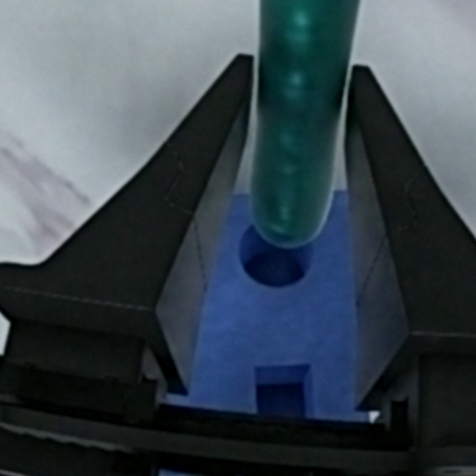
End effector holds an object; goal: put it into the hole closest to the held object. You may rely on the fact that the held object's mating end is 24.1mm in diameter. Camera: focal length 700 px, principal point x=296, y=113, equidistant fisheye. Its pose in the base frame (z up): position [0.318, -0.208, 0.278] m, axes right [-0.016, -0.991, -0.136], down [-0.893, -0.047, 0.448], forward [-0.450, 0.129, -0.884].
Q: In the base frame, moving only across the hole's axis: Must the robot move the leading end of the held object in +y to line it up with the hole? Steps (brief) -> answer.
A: Move right ≈ -2.7 mm, along [-0.12, -0.99, -0.08]
Move away from the camera ≈ 3.3 mm, along [0.50, 0.01, -0.86]
y: -2.7 × -0.99 + 3.3 × 0.01 = 2.7 mm
Final answer: Yes
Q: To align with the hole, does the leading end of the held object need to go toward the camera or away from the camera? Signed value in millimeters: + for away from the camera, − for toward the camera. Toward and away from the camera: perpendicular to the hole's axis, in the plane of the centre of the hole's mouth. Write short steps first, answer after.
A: Leading end at x=288, y=216, hole at x=275, y=251
Gap along the axis ≈ 39.5 mm
Pushed straight in, it lands at x=282, y=260
Its miss has a component of 8.6 px toward the camera
Scale that way ≈ 2.56 px/mm
Offset = 8.6 / 2.56 = 3.4 mm
Final answer: 3.4
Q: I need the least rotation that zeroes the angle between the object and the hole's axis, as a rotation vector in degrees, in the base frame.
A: [0, 0, -1]
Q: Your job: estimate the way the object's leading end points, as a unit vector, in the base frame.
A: [-0.86, 0.13, -0.50]
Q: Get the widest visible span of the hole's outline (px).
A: 75
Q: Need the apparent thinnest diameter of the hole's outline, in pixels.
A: 69
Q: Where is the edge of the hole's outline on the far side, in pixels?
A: x=280, y=217
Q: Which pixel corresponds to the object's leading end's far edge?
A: x=291, y=185
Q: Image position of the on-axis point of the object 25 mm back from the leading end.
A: x=291, y=180
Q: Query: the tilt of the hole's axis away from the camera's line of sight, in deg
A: 21
